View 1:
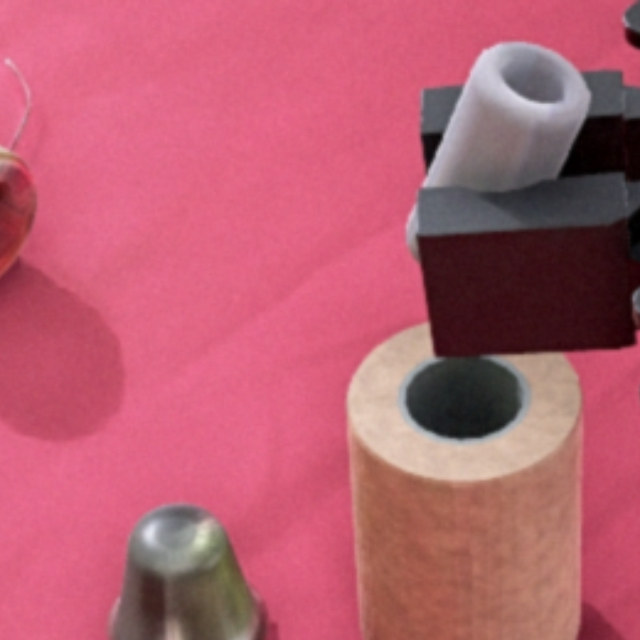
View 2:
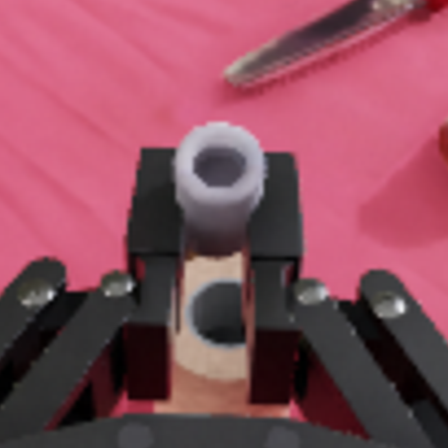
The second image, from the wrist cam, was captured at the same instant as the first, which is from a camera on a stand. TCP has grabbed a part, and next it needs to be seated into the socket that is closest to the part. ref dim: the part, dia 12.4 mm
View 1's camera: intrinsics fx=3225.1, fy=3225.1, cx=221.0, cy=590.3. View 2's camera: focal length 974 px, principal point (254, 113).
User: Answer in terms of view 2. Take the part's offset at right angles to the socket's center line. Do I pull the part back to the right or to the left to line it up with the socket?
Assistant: right
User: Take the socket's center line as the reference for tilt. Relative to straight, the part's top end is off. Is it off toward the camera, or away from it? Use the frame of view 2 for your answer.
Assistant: toward
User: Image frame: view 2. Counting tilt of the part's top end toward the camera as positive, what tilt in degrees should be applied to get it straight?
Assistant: -19°
